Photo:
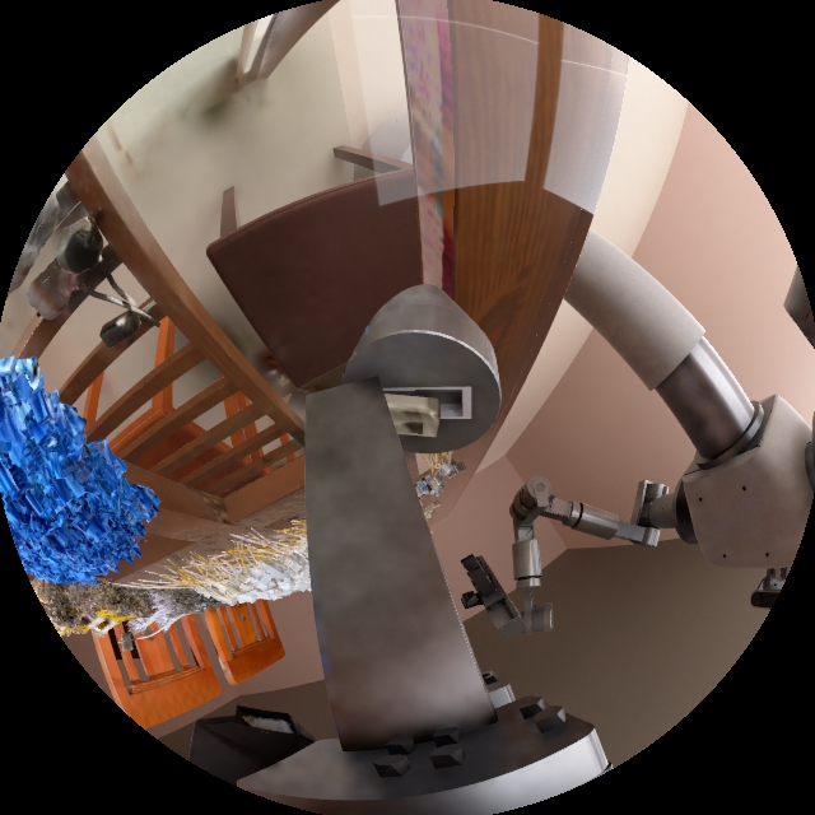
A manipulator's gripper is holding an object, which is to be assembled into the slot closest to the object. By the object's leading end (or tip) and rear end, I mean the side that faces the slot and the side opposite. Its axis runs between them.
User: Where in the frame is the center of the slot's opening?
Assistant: (419, 404)

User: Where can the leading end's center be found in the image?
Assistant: (397, 406)

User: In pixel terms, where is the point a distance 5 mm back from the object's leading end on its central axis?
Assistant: (395, 417)

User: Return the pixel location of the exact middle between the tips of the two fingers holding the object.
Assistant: (351, 414)

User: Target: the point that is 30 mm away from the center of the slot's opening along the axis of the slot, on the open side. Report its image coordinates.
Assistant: (405, 479)

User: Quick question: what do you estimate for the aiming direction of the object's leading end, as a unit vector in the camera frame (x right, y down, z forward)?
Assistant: [0.07, -0.69, 0.72]

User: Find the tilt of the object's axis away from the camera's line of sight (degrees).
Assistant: 44

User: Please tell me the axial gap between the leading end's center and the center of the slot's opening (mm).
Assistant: 1.4

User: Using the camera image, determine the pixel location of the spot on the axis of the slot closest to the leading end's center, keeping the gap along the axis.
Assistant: (418, 406)

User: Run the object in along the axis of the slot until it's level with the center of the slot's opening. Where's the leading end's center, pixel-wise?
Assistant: (397, 403)

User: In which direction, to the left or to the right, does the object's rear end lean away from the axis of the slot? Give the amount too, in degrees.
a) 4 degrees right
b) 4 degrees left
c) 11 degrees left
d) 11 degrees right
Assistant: a

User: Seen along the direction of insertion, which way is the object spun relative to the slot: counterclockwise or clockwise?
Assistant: It's spun clockwise.

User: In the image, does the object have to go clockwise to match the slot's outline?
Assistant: No.

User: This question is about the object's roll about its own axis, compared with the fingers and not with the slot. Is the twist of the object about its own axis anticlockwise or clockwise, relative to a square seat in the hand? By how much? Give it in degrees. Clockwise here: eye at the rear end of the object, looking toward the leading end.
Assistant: 10 degrees clockwise

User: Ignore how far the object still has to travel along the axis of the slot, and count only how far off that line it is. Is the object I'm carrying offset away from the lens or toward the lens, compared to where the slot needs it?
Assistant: It's offset away from the lens.

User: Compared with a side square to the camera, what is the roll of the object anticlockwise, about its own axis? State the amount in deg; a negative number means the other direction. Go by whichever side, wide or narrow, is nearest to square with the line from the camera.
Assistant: 4
